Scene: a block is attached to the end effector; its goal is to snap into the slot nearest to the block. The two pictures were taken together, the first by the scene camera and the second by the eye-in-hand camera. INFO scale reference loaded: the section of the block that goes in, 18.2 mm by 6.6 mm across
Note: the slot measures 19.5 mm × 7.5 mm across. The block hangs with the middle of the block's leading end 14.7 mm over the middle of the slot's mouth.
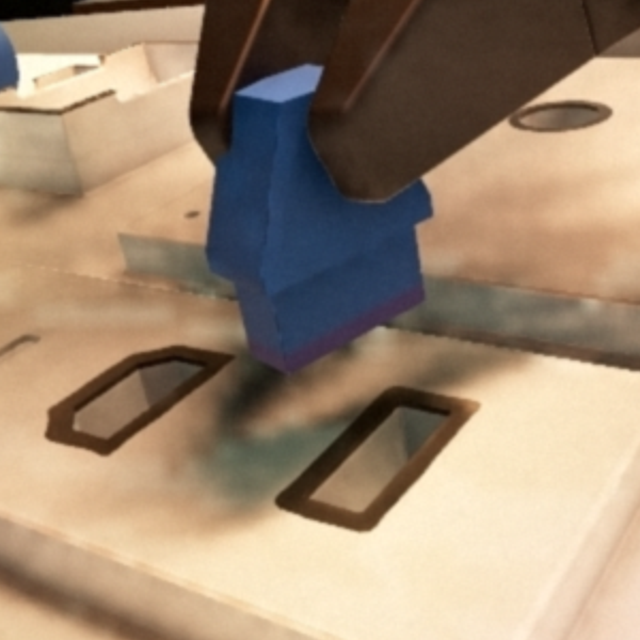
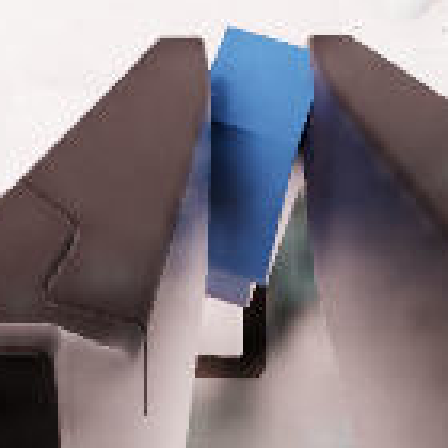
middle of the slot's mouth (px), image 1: (381, 451)
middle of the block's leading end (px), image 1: (340, 326)
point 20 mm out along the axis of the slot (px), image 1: (354, 285)
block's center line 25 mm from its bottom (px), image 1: (295, 90)
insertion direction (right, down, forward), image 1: [0.13, 0.89, 0.43]
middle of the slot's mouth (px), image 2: (211, 275)
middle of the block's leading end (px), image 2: (243, 221)
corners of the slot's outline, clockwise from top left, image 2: (180, 197), (245, 199), (243, 356), (174, 354)
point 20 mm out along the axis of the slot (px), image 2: (217, 194)
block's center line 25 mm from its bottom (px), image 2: (260, 87)
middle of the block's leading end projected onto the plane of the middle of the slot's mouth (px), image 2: (236, 278)
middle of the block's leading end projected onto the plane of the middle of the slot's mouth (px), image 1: (360, 444)
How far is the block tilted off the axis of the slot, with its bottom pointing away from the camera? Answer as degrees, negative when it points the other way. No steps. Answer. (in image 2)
-0.9
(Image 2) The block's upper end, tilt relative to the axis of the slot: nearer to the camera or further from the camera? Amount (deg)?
further, 0.9 degrees
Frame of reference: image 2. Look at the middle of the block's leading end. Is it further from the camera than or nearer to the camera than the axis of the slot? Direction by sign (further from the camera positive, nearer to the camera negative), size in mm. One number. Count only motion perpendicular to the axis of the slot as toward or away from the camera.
0
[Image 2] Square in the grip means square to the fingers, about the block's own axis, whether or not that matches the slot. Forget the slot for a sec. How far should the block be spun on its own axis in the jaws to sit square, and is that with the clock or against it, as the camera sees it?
20.0 degrees against the clock
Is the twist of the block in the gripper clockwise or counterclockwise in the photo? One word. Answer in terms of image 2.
clockwise
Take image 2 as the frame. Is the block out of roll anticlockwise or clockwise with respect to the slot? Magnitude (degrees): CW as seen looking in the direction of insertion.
clockwise, 17.3 degrees
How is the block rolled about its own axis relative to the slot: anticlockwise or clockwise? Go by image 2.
clockwise
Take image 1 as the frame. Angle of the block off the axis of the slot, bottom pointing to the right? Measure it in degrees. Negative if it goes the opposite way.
0.9
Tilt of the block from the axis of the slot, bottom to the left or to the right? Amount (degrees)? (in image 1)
right, 0.9 degrees
